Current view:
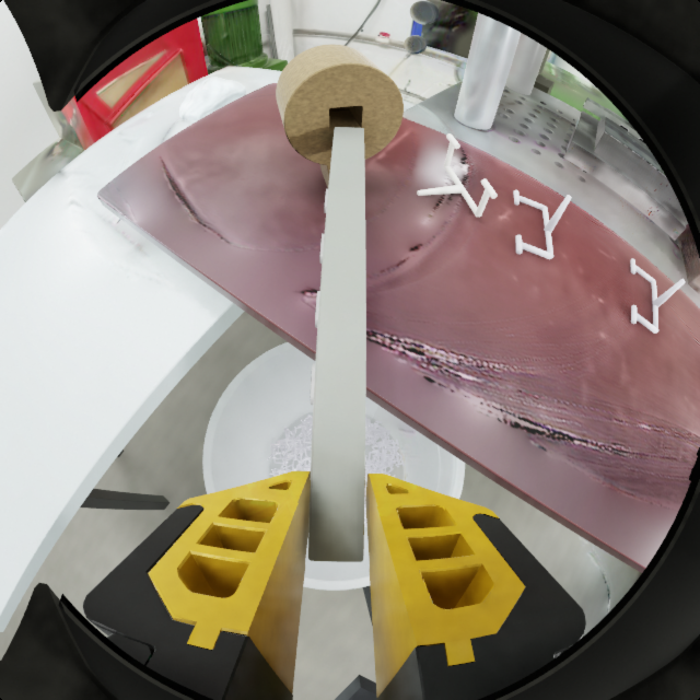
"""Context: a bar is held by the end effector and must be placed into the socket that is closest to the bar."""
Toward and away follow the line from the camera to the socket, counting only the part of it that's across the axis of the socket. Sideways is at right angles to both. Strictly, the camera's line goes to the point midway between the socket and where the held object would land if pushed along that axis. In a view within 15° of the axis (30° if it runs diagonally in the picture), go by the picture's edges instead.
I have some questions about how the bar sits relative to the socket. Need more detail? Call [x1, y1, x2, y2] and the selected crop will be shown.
[310, 70, 420, 180]
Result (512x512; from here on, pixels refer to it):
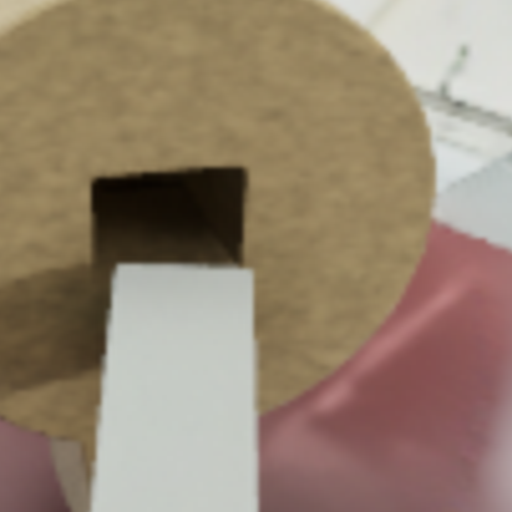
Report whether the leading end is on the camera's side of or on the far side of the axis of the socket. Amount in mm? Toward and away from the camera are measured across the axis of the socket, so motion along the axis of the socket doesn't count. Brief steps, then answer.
Leading end at (182, 306), socket at (168, 225)
Gap along the axis ≈ 5.2 mm
Pushed straight in, it lands at (170, 286)
Its miss has a component of 55.3 px away from the camera
Scale that way ≈ 7.23 px/mm
Offset = 55.3 / 7.23 = 7.6 mm
Answer: 7.6 mm to the far side
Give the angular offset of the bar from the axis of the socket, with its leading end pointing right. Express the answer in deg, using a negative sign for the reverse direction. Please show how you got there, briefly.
Leading end at (182, 306)
30 mm back along its center line: (175, 462)
If it were straight, that would be at (259, 447)
The difference has a component of 80.2 px left
At about 10.04 px/mm, that's 80.2 / 10.04 = 8.0 mm
Its back end leans asin(8.0 / 30) = 15° that way, so its leading end points right
Answer: 15
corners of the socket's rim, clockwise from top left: (91, 177), (247, 165), (241, 271), (92, 285)
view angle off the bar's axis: 32 degrees
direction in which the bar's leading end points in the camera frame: [0.02, -0.93, 0.37]
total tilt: 16 degrees
